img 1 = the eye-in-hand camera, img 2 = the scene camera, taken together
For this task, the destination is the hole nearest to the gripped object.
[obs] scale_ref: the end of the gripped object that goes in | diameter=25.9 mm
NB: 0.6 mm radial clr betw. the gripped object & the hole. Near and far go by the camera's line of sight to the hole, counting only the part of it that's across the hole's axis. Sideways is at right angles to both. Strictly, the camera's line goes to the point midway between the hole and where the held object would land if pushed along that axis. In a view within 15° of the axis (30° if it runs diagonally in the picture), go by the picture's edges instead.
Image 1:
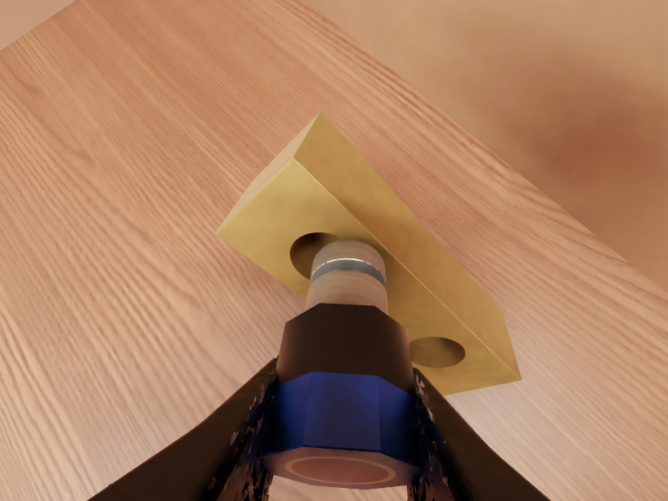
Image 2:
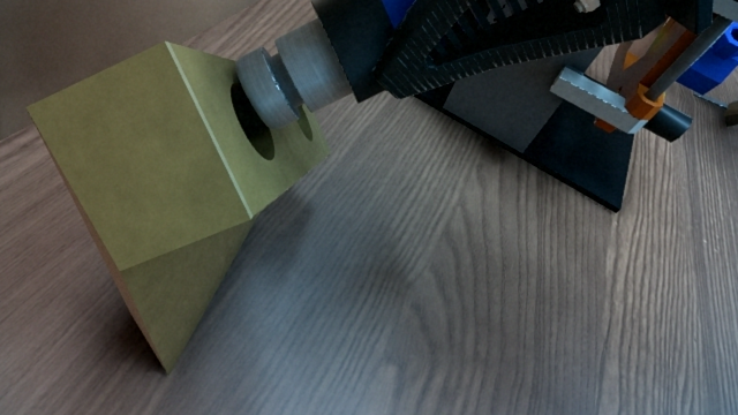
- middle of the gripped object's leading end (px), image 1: x=348, y=264
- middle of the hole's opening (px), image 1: x=324, y=260
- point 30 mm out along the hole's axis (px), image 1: x=306, y=327
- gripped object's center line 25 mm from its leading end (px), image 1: x=346, y=322
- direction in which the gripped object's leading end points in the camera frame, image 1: [0.06, -0.68, 0.73]
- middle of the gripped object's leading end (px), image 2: x=255, y=96
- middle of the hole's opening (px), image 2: x=254, y=122
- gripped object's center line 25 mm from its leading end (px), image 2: x=321, y=63
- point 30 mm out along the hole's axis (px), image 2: x=337, y=86
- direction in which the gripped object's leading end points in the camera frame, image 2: [-0.90, 0.43, 0.07]
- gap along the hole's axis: 2 mm
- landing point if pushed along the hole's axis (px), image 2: x=249, y=99
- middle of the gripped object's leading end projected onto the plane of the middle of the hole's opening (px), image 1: x=349, y=260

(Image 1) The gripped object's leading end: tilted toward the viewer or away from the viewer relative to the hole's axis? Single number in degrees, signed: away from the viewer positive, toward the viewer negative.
0

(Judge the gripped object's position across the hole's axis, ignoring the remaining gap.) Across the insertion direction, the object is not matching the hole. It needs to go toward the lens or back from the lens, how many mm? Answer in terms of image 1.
Back from the lens, 3 mm.

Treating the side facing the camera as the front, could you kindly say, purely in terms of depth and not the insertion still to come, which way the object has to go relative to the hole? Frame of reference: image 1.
Toward the back

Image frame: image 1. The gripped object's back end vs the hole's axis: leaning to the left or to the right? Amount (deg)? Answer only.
right, 6°
